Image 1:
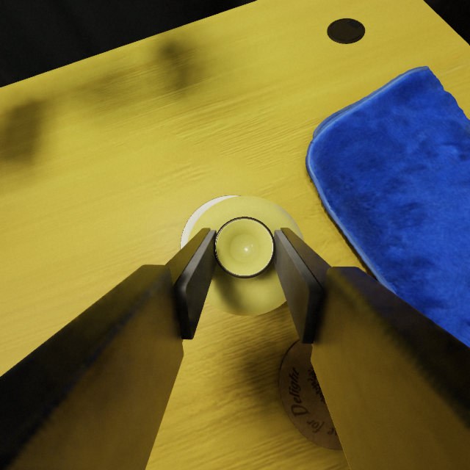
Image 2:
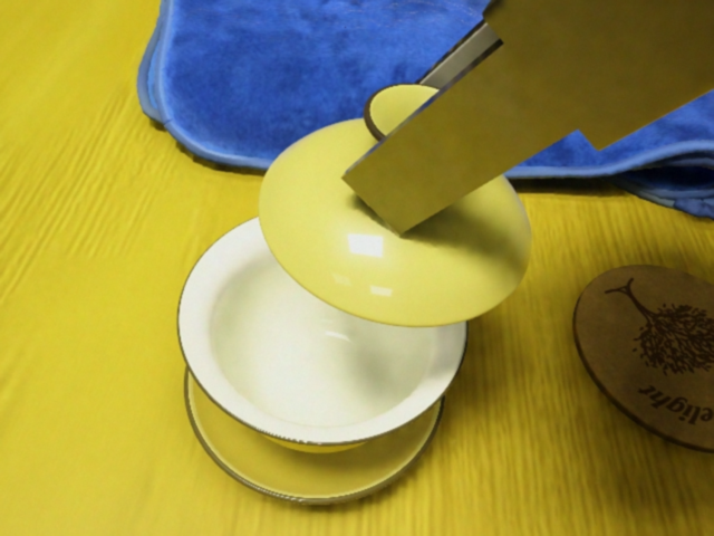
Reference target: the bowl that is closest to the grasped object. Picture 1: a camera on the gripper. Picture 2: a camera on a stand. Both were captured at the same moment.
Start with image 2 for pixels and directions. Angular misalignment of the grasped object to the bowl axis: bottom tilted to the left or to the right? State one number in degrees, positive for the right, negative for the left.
-3
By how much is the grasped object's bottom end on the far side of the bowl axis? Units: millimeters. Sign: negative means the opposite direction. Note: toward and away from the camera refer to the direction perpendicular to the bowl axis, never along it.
7.9
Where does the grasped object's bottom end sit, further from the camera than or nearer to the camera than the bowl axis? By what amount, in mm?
further, 7.9 mm
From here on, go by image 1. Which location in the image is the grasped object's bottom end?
[244, 252]
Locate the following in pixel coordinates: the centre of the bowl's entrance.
[231, 242]
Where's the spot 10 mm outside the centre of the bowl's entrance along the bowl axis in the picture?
[229, 240]
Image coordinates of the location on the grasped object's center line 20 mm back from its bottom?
[244, 249]
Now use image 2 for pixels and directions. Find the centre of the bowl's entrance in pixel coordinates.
[326, 305]
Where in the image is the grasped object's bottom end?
[396, 213]
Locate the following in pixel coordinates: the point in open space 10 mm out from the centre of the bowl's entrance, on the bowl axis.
[328, 286]
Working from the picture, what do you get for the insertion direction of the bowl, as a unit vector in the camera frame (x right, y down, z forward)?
[-0.09, 0.64, 0.77]
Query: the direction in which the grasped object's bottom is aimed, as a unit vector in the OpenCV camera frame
[-0.15, 0.63, 0.77]
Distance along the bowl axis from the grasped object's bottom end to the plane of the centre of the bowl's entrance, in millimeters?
36.7 mm
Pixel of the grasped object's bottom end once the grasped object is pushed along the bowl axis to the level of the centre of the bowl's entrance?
[380, 293]
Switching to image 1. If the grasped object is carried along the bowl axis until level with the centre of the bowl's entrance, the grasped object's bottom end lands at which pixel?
[245, 257]
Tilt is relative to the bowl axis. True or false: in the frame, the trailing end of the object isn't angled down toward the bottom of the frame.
False
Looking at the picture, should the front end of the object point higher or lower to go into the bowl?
lower
